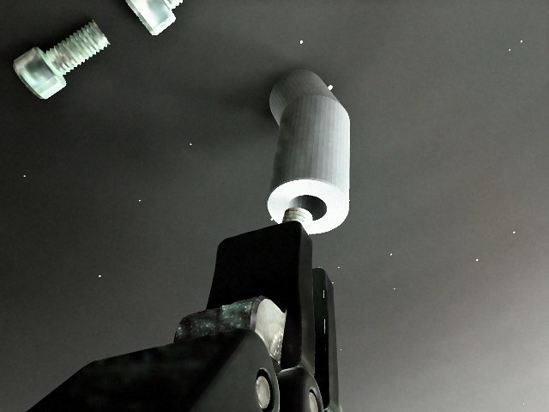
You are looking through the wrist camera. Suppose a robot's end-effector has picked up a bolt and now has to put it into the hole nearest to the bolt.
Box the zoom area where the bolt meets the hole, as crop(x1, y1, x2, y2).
crop(240, 150, 340, 250)
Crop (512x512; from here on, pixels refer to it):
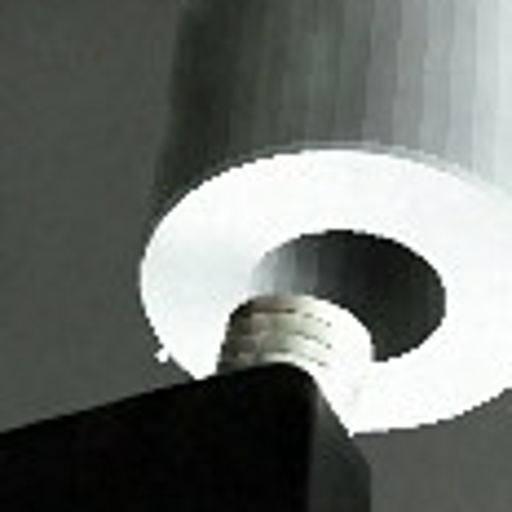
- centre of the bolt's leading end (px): (299, 340)
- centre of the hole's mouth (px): (346, 298)
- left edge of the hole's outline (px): (245, 289)
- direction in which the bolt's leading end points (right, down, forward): [0.23, -0.77, 0.60]
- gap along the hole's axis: 5 mm
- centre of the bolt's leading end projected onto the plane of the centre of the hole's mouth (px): (306, 268)
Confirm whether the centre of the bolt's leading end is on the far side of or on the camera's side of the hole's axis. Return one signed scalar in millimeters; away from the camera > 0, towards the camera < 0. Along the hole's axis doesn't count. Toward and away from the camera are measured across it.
-2
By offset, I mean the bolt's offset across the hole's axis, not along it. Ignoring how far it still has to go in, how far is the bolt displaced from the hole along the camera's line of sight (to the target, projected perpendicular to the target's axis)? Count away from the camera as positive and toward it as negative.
-2 mm
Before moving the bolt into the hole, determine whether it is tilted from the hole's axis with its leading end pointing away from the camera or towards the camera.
towards
